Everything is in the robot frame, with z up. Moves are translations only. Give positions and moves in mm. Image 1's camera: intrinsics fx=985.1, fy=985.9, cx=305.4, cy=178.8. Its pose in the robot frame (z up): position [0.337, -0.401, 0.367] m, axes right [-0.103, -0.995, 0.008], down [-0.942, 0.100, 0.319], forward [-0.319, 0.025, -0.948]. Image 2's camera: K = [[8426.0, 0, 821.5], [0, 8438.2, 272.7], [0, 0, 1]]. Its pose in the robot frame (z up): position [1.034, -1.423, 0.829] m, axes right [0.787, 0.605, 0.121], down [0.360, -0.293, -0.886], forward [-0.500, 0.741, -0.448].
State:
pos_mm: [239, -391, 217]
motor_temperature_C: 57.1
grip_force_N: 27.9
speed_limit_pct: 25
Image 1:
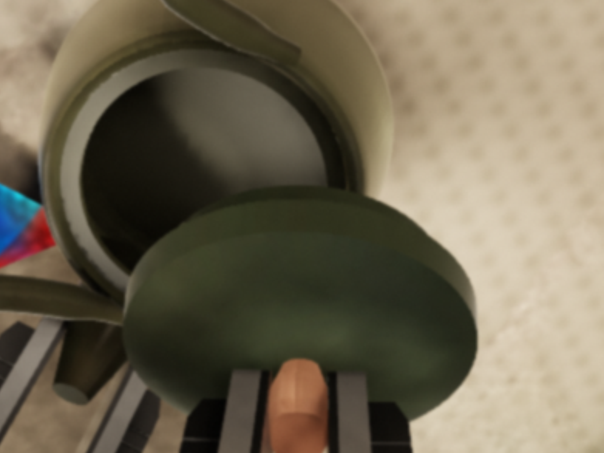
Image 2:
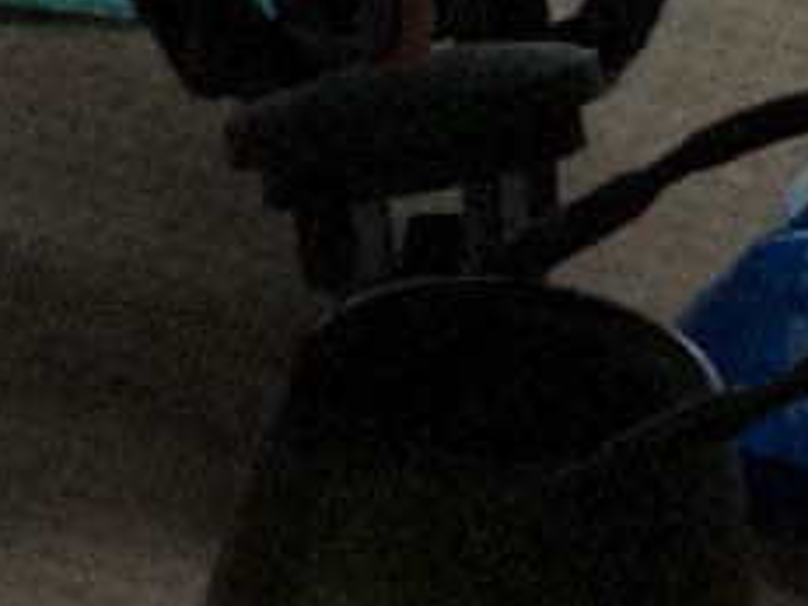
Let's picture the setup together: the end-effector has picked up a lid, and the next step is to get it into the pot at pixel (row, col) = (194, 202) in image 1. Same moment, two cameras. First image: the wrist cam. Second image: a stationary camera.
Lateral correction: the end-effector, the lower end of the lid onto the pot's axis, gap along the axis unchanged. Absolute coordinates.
[245, -368, 217]
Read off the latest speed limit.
25%
